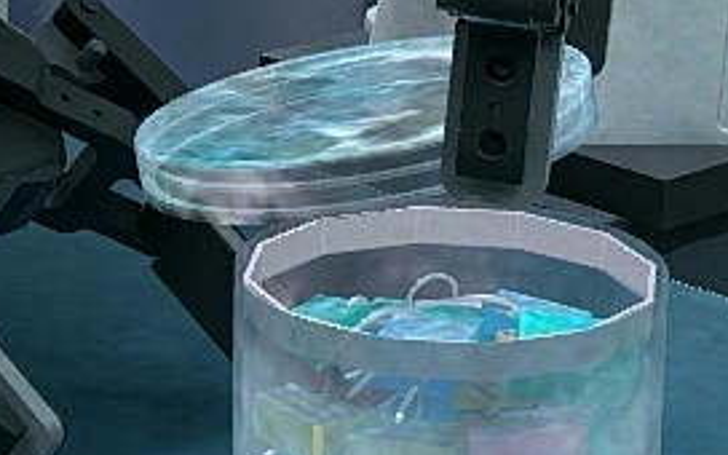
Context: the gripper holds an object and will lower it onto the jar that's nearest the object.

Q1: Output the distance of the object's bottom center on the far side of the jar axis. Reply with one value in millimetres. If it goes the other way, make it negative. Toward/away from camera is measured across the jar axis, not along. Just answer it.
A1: -4
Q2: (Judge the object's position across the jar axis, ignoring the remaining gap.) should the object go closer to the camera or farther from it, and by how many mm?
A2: farther from the camera, 4 mm
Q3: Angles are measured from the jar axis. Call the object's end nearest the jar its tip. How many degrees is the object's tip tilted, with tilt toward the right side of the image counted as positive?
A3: 11°
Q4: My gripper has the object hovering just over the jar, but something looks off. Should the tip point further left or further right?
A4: Further left.
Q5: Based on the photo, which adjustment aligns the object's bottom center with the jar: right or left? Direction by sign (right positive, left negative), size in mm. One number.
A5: 19
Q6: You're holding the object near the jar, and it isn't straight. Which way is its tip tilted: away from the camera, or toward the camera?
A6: toward
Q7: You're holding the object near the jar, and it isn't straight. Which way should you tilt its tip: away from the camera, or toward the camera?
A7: away
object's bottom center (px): [371, 151]
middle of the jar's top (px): [452, 271]
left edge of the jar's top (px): [244, 266]
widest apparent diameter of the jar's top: 410 px
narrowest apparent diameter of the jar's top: 135 px
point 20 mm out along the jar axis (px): [454, 186]
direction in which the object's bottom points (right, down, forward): [0.15, 0.95, 0.28]
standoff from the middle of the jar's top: 29 mm
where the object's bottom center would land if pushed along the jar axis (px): [368, 275]
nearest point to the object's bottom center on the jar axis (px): [455, 148]
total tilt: 11°
